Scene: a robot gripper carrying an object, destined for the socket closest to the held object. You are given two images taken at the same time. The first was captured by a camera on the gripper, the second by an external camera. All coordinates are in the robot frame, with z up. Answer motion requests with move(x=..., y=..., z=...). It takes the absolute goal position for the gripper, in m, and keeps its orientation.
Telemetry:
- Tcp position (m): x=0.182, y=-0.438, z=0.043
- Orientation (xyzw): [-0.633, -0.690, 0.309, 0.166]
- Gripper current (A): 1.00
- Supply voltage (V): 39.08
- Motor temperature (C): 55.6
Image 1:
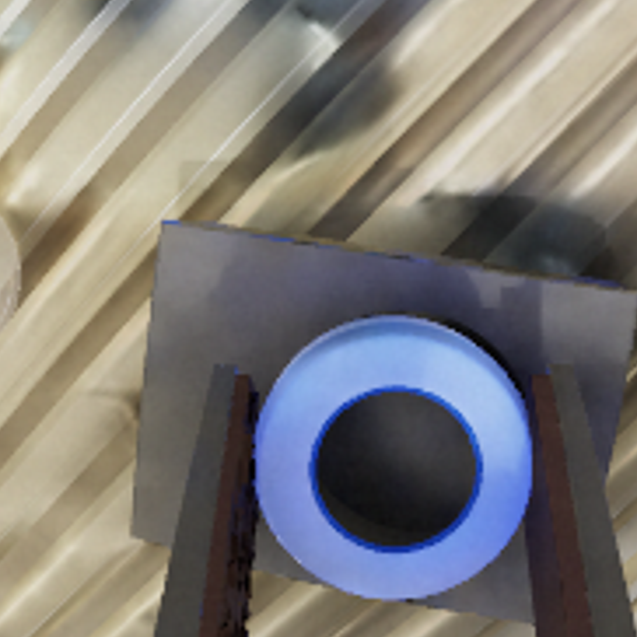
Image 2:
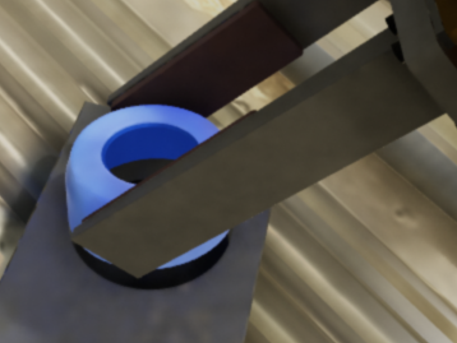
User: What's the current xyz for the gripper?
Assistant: x=0.182, y=-0.438, z=0.043
